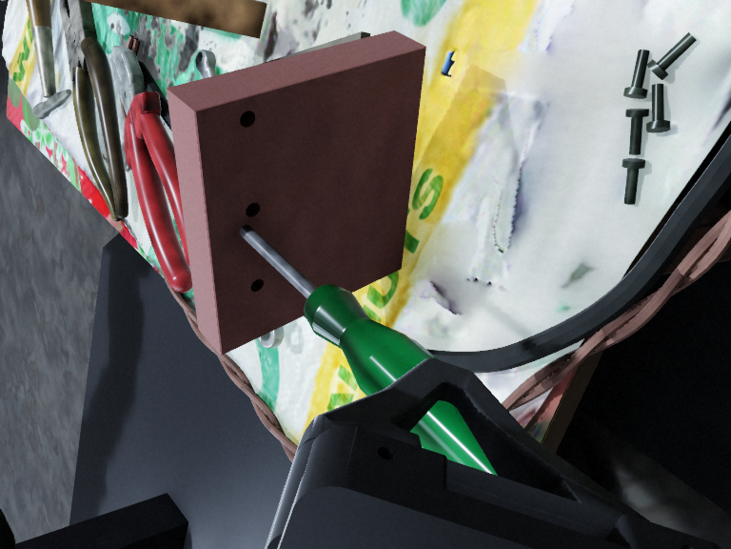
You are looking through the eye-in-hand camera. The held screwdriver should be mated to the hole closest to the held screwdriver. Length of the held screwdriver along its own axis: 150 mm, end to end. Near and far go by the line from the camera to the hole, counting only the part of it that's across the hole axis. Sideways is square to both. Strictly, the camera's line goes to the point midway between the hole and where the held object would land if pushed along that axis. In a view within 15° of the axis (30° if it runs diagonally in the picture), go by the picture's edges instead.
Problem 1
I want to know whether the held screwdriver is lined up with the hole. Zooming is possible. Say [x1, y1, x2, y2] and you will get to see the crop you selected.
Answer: [200, 190, 300, 290]
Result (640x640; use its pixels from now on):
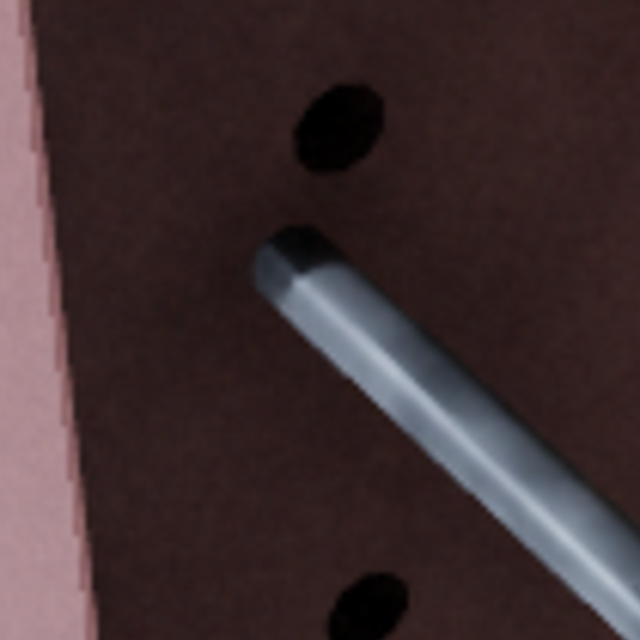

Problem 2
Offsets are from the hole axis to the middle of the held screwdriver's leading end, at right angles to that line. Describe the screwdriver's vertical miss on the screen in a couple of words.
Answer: Too far down

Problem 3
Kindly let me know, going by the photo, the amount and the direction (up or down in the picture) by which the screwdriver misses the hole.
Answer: Down, 8 mm

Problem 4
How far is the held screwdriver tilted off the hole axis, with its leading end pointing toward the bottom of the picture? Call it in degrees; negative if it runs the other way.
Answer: 0.2
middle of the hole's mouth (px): (339, 128)
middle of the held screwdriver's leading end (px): (285, 257)
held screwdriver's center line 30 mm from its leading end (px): (570, 522)
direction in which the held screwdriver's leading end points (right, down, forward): [-0.62, -0.52, 0.59]
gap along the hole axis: 0.1 cm
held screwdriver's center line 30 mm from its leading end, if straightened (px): (572, 525)
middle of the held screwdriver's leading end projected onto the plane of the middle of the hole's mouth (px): (273, 245)
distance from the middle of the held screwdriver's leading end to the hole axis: 0.8 cm
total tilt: 0.7°
